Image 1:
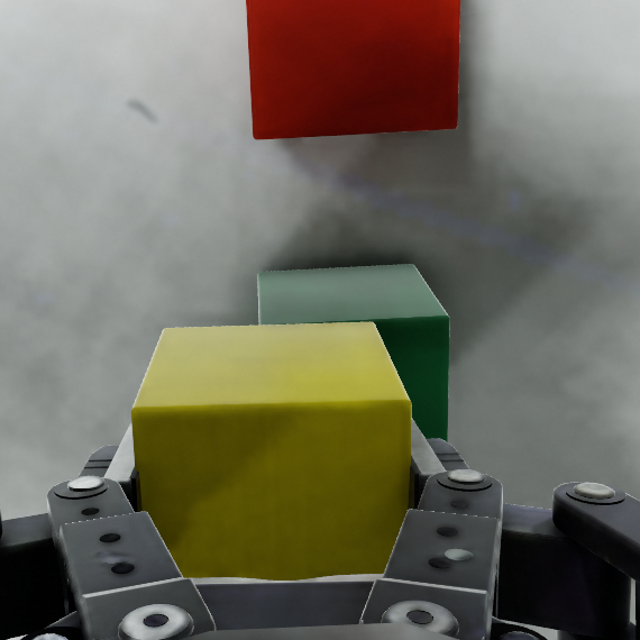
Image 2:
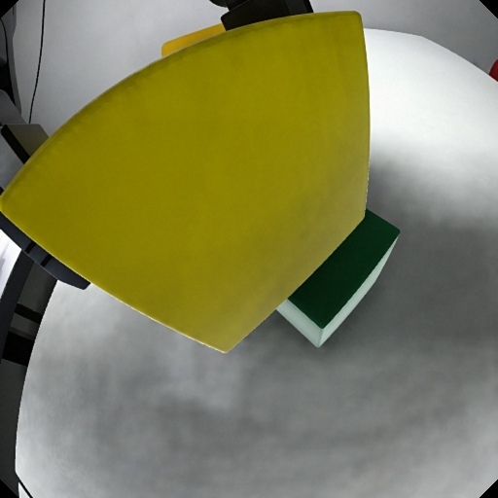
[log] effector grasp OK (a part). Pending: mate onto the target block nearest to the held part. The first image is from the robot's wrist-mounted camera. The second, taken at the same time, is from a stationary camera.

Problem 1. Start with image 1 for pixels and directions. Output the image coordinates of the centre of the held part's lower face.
[271, 422]
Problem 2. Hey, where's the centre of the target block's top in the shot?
[356, 408]
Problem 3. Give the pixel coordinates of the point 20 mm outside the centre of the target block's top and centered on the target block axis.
[366, 445]
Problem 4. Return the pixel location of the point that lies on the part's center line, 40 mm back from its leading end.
[273, 506]
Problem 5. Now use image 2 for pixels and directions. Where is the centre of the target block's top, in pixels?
[315, 235]
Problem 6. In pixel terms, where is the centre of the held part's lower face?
[242, 230]
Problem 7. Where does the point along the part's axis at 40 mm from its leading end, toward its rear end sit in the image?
[175, 102]
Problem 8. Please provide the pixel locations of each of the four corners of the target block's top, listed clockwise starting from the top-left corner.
[226, 243], [307, 174], [402, 229], [322, 330]
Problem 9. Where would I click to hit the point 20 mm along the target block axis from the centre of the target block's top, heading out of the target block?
[314, 199]
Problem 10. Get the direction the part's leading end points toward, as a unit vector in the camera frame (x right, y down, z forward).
[0.29, 0.55, 0.78]
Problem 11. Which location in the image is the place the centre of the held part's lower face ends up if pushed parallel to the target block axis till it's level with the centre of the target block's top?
[258, 264]
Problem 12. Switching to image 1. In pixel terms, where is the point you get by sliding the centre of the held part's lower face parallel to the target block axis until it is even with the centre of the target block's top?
[269, 385]
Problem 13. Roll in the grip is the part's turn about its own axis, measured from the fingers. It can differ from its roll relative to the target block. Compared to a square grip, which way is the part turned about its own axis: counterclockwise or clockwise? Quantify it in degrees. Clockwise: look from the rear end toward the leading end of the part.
0 degrees
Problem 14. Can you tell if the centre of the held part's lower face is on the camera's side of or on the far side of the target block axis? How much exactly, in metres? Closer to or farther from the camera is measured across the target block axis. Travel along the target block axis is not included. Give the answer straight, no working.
camera's side, 0.0107 m
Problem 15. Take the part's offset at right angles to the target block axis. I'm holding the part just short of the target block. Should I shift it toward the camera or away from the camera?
I should shift it away from the camera.
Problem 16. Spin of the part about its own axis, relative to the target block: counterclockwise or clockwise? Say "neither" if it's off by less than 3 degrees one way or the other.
neither
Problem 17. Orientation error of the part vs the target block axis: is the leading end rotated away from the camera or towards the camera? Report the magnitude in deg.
away, 4 degrees
